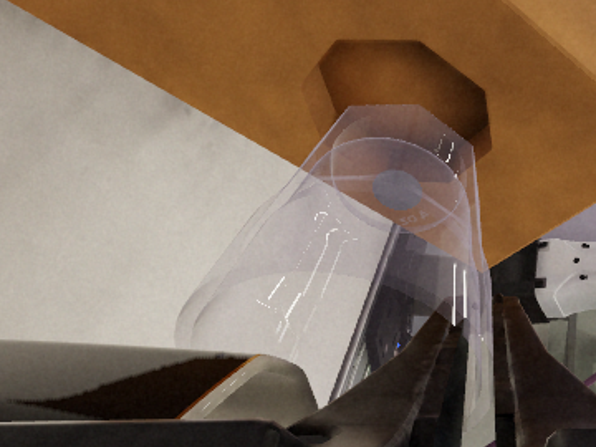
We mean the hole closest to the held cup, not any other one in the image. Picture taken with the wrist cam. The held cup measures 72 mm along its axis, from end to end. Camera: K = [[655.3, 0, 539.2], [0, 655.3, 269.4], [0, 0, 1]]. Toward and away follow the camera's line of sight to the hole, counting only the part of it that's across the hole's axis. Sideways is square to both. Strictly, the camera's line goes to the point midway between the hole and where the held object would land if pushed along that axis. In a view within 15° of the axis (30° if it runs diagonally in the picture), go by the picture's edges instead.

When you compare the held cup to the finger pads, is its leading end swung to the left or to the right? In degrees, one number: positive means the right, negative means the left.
+2
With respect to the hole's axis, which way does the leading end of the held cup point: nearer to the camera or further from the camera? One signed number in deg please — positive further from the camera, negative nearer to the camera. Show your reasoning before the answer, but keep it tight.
If it were straight, the held cup would be seen about 49° from end-on
It's seen about 36° from end-on
Its tail end leans 49 - 36 = 13° nearer to the camera, so its leading end points further from the camera
Answer: +13
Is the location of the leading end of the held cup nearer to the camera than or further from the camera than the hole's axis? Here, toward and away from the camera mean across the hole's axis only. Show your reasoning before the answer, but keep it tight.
Leading end at (399, 174), hole at (399, 118)
Gap along the axis ≈ 7.3 mm
Pushed straight in, it lands at (404, 155)
Its miss has a component of 33.6 px further from the camera
Scale that way ≈ 2.5 px/mm
Offset = 33.6 / 2.5 = 13.4 mm
Answer: Further
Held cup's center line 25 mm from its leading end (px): (382, 229)
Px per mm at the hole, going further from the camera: 2.7
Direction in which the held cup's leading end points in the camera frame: [0.01, -0.68, 0.73]
